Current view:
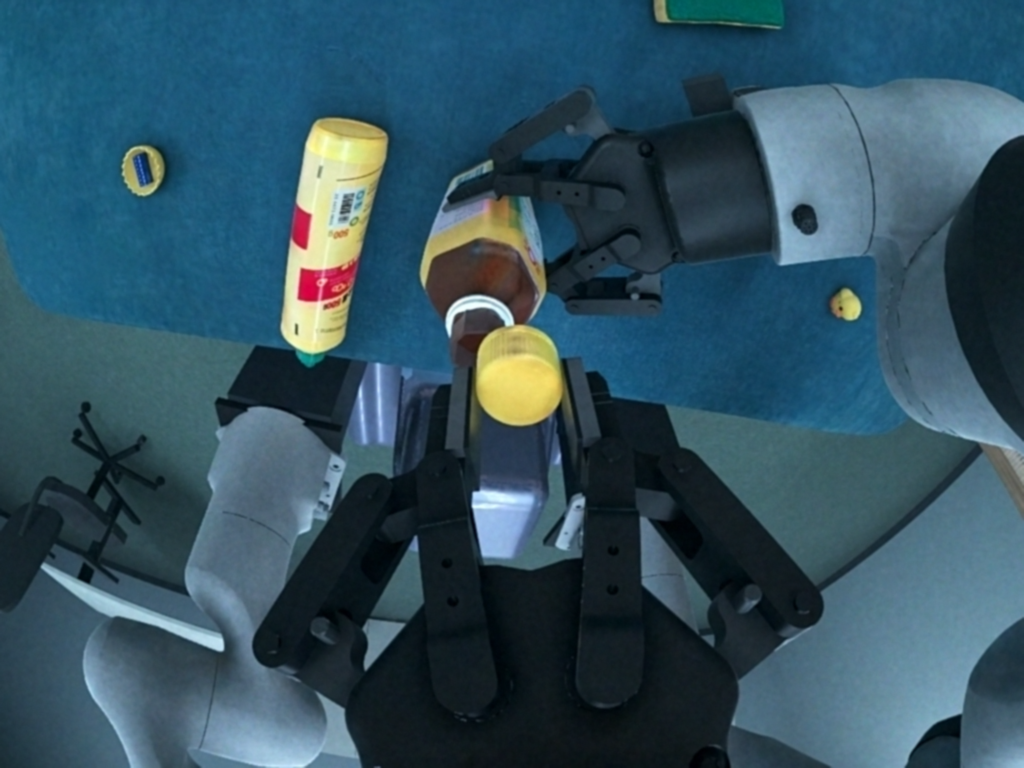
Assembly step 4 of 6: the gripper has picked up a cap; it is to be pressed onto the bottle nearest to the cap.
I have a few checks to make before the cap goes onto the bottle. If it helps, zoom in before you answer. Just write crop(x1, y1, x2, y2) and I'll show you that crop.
crop(410, 250, 620, 460)
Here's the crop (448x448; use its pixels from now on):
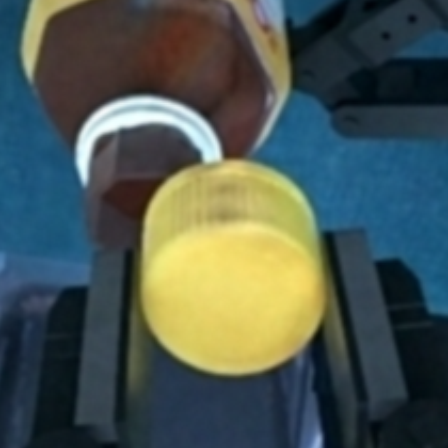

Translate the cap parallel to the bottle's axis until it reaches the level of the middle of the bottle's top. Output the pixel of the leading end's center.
(224, 172)

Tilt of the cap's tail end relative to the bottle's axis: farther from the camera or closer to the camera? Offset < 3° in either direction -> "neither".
closer

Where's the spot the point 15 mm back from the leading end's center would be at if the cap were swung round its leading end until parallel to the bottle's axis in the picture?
(230, 298)

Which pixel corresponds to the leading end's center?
(227, 236)

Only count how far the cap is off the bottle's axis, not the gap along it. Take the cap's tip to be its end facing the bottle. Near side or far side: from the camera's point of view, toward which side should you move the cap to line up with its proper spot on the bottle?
Far side

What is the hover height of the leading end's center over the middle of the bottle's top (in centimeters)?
1.9 cm

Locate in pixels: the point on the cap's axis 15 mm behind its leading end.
(230, 289)

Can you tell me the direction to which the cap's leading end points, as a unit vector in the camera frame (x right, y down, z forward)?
[-0.02, -0.59, 0.81]

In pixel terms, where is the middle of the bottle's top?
(144, 220)
